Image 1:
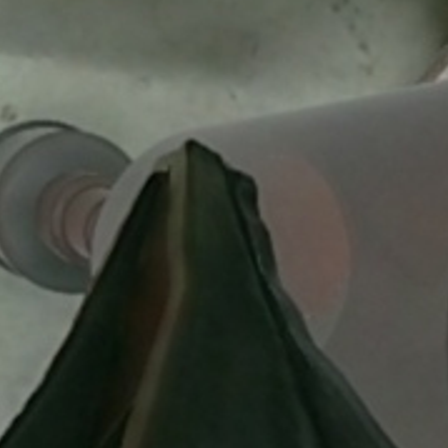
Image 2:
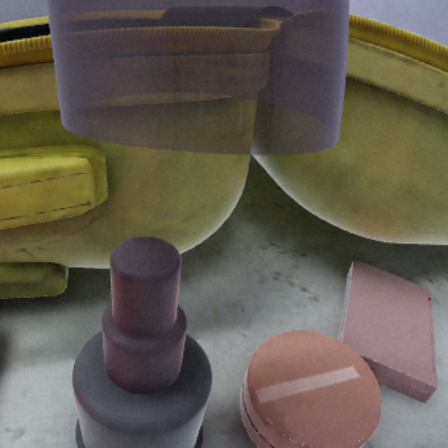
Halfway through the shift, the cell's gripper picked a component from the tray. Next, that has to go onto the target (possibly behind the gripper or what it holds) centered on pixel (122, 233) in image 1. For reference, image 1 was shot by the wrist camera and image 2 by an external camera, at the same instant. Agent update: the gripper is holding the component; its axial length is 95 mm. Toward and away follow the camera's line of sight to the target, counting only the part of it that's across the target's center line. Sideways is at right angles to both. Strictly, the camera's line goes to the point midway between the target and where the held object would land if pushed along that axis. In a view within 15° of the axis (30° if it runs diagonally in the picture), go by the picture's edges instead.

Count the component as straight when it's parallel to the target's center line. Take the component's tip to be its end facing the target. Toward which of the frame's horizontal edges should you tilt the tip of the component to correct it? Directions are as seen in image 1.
Toward the top edge
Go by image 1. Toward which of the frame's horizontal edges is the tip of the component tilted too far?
Toward the bottom edge
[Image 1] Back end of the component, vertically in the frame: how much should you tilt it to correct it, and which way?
4°, down
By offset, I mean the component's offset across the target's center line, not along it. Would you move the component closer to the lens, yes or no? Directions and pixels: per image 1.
Yes
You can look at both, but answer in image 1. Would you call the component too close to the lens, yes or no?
No
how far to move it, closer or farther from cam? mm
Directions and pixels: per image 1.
closer, 10.1 mm
